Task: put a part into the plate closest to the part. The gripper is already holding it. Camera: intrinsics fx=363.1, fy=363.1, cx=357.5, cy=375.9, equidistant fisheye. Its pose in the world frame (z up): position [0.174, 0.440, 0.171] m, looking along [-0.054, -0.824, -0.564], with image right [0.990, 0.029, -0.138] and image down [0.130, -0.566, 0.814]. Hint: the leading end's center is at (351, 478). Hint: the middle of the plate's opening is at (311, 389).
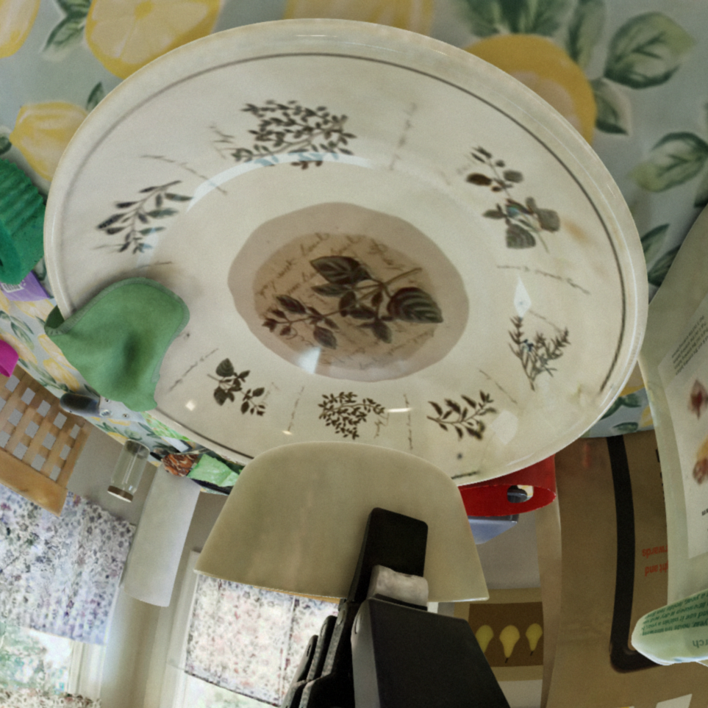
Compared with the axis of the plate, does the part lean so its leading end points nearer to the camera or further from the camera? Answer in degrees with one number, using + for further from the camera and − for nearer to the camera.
1

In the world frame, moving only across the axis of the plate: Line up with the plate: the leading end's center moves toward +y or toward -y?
+y

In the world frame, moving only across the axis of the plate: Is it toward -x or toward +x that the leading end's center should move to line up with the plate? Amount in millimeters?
27 mm -x

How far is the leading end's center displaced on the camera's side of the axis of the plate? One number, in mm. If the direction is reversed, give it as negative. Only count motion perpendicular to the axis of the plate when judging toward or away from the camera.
-27

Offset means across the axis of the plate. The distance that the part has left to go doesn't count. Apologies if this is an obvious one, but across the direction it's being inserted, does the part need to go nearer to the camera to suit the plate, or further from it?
nearer

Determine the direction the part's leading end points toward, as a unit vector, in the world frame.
[-0.05, -0.02, -1.00]

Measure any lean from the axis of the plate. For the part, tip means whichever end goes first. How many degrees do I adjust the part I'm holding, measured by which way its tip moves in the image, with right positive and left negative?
3°

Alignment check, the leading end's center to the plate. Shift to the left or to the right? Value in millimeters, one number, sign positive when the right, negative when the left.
-31

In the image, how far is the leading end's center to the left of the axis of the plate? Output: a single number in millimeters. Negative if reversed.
-31

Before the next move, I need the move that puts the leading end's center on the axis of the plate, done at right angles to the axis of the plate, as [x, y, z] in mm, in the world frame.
[-27.2, 30.6, 0.0]
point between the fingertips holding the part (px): (393, 524)
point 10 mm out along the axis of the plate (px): (307, 405)
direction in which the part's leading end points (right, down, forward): [0.08, -0.81, 0.58]
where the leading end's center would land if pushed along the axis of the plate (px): (359, 422)
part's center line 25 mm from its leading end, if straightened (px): (344, 521)
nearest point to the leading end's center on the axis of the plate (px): (296, 450)
